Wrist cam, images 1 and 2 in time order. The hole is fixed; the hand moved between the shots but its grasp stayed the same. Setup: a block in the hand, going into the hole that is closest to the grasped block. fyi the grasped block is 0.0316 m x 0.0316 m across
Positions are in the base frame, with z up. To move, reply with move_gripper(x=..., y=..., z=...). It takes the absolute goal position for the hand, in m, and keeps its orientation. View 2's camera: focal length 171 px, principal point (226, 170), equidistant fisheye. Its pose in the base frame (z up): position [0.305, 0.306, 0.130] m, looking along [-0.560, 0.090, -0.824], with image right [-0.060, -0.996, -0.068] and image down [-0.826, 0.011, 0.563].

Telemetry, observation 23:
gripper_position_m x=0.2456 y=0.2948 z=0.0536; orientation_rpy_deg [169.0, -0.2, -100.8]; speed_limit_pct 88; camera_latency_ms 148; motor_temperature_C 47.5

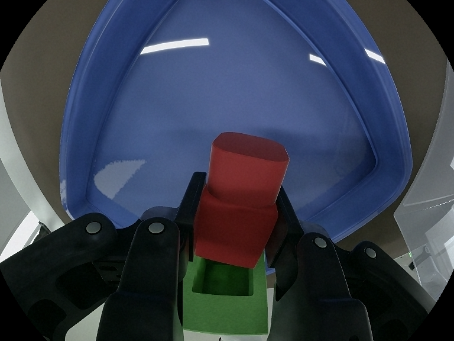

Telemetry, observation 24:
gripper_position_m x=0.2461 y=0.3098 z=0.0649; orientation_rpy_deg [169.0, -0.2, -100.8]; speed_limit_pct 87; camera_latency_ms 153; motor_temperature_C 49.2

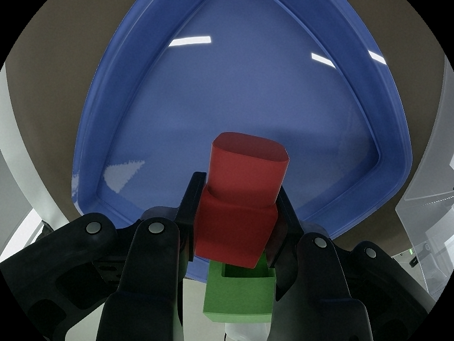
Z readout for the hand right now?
0.0649 m
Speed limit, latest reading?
87%
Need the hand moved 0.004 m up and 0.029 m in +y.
move_gripper(x=0.2461, y=0.3388, z=0.0689)
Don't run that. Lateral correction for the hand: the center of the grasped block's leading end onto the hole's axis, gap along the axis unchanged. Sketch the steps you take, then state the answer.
Now at x=0.2461 y=0.3098 z=0.0649
Move by x=-0.0005 y=-0.0128 z=0.0020
x: 0.2461 - 0.0005 = 0.2456
y: 0.3098 - 0.0128 = 0.2970
z: 0.0649 + 0.0020 = 0.0669
Answer: move_gripper(x=0.2456, y=0.2970, z=0.0669)
